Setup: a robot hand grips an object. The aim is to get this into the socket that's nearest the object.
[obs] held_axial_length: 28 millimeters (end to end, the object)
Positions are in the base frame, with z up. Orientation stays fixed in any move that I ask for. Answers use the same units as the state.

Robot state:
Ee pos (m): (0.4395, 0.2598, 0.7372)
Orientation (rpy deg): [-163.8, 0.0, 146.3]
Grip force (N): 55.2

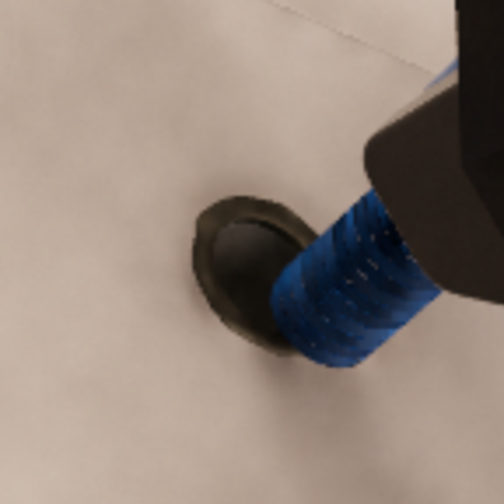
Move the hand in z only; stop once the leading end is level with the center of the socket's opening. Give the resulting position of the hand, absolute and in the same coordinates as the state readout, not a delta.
(0.4395, 0.2598, 0.7349)

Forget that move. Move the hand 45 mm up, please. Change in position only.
(0.0000, 0.0000, 0.0450)
